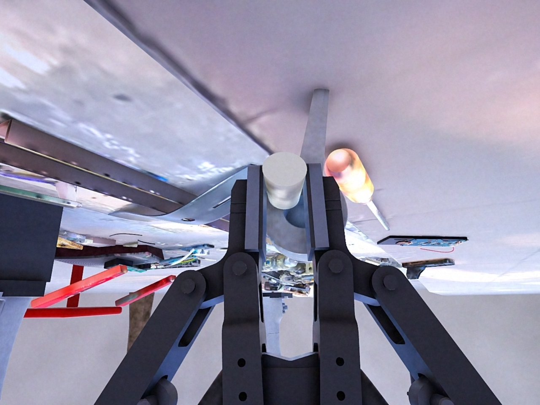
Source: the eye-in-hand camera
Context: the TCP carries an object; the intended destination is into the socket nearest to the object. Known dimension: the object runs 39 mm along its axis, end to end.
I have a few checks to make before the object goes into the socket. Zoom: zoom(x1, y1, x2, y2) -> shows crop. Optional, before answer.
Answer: zoom(240, 140, 380, 280)
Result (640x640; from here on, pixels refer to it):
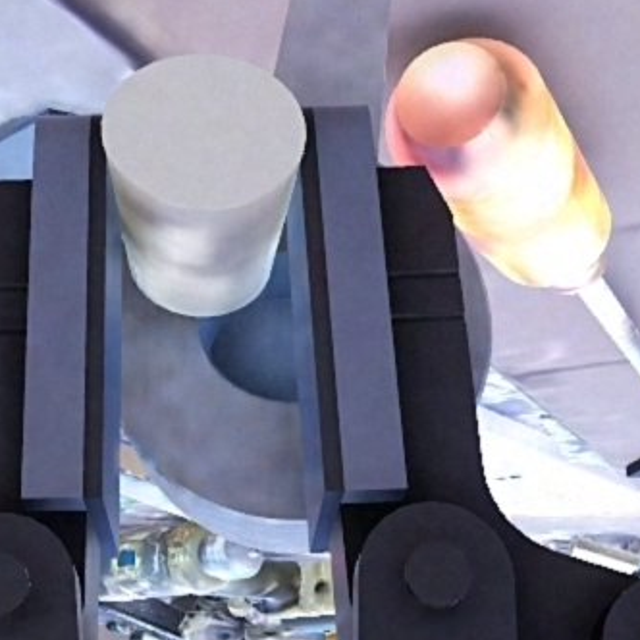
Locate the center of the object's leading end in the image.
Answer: [199, 262]
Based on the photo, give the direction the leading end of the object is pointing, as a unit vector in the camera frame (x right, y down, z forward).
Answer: [0.03, 0.28, 0.96]
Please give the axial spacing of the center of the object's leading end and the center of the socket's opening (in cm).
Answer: 0.26
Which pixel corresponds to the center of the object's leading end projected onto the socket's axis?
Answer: [291, 319]
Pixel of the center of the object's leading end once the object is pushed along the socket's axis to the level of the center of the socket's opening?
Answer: [201, 268]
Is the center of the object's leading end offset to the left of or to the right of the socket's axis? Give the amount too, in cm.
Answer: 0.94 cm left
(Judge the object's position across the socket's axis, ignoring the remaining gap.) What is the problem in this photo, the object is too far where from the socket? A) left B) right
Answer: A
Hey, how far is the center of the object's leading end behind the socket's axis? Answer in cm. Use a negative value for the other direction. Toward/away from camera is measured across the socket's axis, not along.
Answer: 0.80
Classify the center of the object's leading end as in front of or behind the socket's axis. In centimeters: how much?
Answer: 0.80 cm behind
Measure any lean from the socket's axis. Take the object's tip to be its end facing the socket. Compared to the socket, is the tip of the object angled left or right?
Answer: Left.
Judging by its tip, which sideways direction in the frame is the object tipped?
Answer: Left
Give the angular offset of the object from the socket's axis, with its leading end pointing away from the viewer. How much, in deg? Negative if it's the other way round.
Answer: 1
